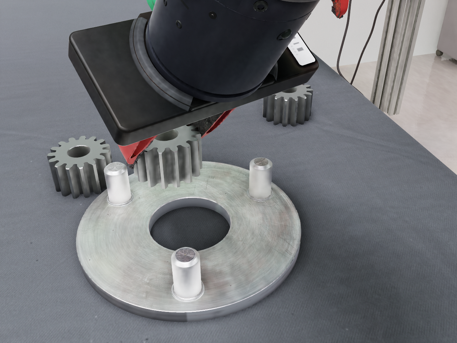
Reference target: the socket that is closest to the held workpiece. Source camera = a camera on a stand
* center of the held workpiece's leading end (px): [168, 169]
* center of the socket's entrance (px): [189, 222]
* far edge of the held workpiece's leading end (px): [167, 151]
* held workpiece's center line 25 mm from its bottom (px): [165, 134]
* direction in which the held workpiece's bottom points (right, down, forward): [0.00, 0.83, 0.56]
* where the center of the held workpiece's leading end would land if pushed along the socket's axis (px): [171, 201]
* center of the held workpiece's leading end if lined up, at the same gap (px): [187, 189]

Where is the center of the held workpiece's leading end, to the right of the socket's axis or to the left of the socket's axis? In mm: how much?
left, 10.6 mm

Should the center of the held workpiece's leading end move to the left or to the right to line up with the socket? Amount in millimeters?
right, 10.6 mm

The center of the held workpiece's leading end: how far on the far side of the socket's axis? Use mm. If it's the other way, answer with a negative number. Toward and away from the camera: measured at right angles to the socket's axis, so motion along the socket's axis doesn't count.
22.4

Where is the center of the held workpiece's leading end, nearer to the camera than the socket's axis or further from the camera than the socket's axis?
further
